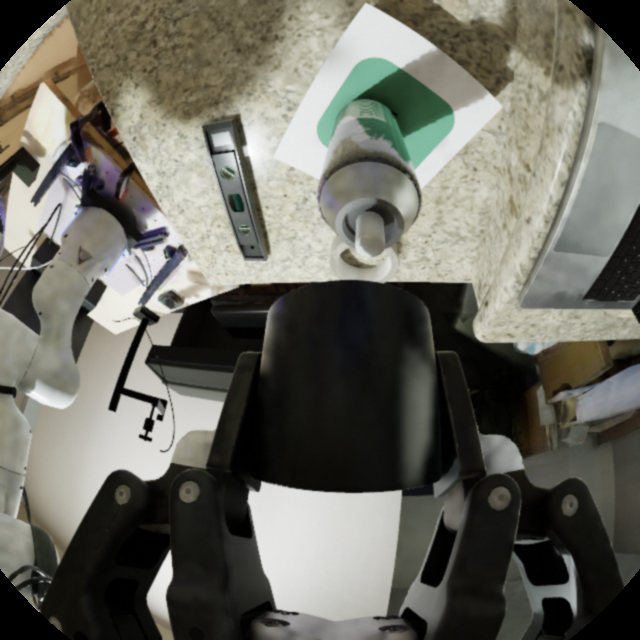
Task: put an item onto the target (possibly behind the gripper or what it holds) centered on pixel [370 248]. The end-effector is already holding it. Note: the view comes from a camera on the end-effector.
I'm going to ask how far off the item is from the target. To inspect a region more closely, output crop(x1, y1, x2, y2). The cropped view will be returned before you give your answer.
crop(210, 220, 510, 520)
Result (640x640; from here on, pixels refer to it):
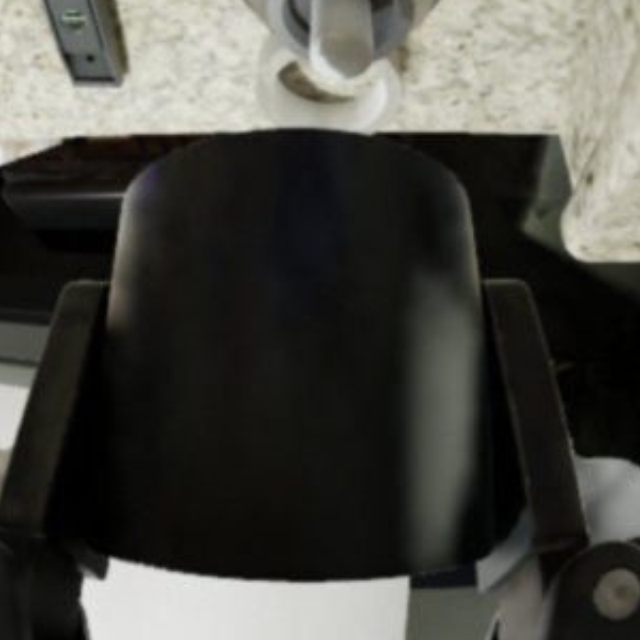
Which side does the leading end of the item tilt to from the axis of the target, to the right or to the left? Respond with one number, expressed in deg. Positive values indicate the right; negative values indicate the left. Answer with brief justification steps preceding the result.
Leading end at [295, 227]
30 mm back along its center line: [293, 431]
If it were straight, that would be at [279, 427]
The difference has a component of 14.4 px to the right
At about 7.72 px/mm, that's 14.4 / 7.72 = 1.9 mm
Its tail end leans asin(1.9 / 30) = 4° that way, so its leading end points to the left
Final answer: -4
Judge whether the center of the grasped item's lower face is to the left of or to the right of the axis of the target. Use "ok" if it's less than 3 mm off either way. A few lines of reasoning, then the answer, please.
Leading end at [295, 227], target at [341, 59]
Gap along the axis ≈ 36.5 mm
Pushed straight on, it lands at [305, 60]
Its miss has a component of 35.9 px to the left
Scale that way ≈ 5.37 px/mm
Offset = 35.9 / 5.37 = 6.7 mm
Final answer: left
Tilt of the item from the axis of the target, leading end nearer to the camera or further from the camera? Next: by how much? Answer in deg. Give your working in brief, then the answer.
If it were straight, the item would be seen about 58° from end-on
It's seen about 64° from end-on
Its tail end leans 64 - 58 = 6° further from the camera, so its leading end points nearer to the camera
Final answer: nearer, 6°
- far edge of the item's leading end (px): [296, 287]
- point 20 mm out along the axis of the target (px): [341, 141]
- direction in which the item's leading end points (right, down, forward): [0.04, -0.89, 0.46]
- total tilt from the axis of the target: 7°
